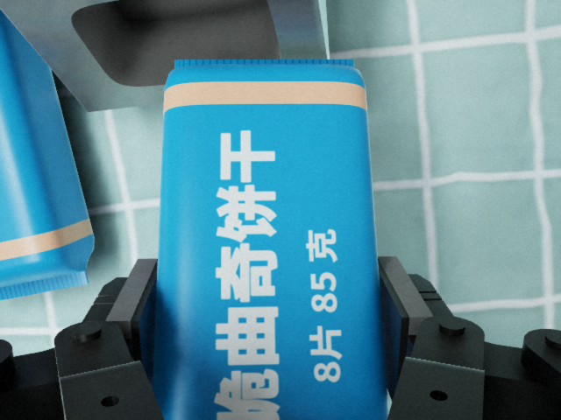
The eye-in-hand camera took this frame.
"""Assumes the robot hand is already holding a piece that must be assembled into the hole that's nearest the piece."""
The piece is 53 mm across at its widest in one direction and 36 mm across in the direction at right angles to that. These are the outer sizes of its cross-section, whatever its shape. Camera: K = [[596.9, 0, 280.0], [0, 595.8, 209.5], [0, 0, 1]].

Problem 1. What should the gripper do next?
Tilt the piece's rear end 7° to the near side, pivoting on its leading end. Twist it 11° counterclockwise, as seen from its rear end. Shift the piece 24 mm left and 1 mm to the near side. Then slide it straight in.
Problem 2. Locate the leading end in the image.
(264, 60)
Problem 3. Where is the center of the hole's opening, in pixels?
(181, 41)
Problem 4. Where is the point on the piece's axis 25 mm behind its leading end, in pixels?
(265, 140)
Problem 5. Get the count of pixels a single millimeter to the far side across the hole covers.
2.3
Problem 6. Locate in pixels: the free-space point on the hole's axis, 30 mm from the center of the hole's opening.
(175, 133)
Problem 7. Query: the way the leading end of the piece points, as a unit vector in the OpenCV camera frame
[-0.02, -0.96, 0.29]
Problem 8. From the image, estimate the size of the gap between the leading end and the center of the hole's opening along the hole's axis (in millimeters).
4 mm
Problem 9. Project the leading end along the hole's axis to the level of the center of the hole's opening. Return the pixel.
(264, 48)
